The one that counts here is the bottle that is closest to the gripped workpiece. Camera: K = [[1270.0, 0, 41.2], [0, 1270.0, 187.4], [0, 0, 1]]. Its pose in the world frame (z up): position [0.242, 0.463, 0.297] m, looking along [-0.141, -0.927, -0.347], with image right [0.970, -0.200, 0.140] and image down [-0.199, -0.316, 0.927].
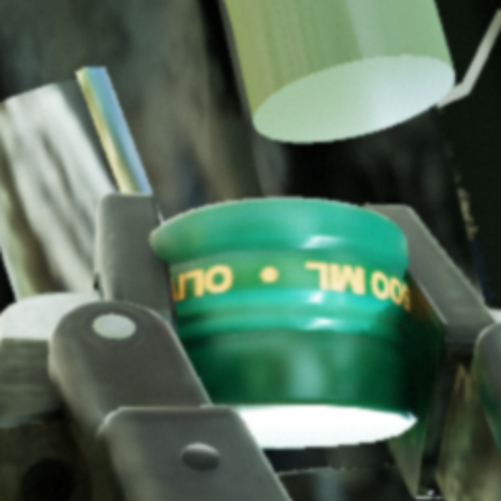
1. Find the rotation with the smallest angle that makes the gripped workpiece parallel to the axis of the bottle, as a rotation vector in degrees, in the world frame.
[2, 10, 0]
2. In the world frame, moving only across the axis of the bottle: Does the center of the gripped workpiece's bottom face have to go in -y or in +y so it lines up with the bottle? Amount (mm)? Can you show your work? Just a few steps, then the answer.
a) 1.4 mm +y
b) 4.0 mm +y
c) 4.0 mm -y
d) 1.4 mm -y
Move right ≈ 13.0 mm, along [1.00, 0.07, 0.00]
Move away from the camera ≈ 2.3 mm, along [0.07, -1.00, 0.00]
y: 13.0 × 0.07 + 2.3 × -1.0 = -1.4 mm
Answer: d
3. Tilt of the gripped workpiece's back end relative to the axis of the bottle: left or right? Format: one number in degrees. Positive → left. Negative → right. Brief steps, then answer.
Leading end at [273, 237]
20 mm back along its center line: [279, 400]
If it were straight, that would be at [308, 399]
The difference has a component of 28.6 px left
At about 8.7 px/mm, that's 28.6 / 8.7 = 3.3 mm
Its back end leans asin(3.3 / 20) = 9° that way, so its leading end points right
Answer: 9
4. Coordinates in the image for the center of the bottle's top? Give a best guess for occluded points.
[352, 101]
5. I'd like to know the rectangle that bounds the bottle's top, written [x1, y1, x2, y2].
[252, 55, 454, 142]
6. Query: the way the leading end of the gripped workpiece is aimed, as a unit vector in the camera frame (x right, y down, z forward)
[0.03, -0.94, 0.35]
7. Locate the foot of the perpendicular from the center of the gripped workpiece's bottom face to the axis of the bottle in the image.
[382, 219]
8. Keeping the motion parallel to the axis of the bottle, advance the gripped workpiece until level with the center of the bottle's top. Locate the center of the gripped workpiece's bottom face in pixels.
[248, 119]
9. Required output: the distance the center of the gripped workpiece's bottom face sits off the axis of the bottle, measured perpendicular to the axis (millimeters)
13.2 mm
